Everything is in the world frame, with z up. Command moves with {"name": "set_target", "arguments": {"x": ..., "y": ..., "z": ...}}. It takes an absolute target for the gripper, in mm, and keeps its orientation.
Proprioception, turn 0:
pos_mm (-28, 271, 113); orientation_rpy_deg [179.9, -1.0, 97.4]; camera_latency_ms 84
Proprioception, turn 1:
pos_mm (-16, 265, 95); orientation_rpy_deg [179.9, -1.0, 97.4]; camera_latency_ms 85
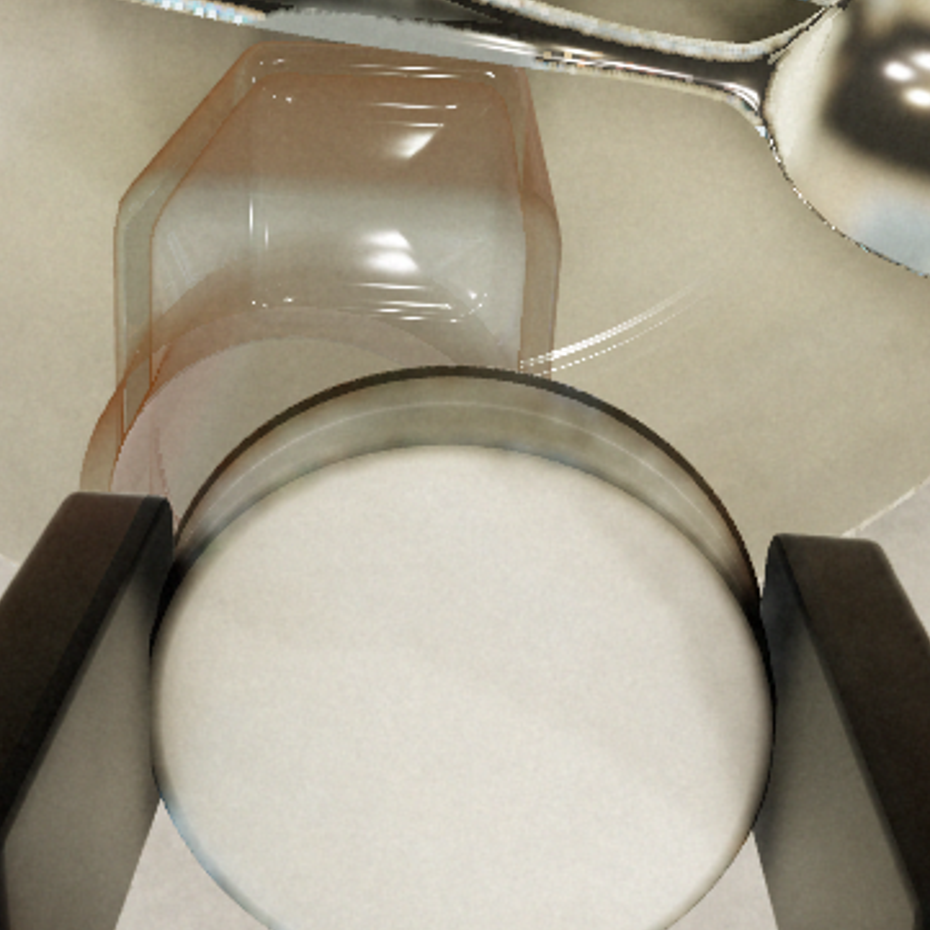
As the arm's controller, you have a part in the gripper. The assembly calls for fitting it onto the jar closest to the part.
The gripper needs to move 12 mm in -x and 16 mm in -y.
{"name": "set_target", "arguments": {"x": -28, "y": 249, "z": 95}}
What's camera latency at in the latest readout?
85 ms
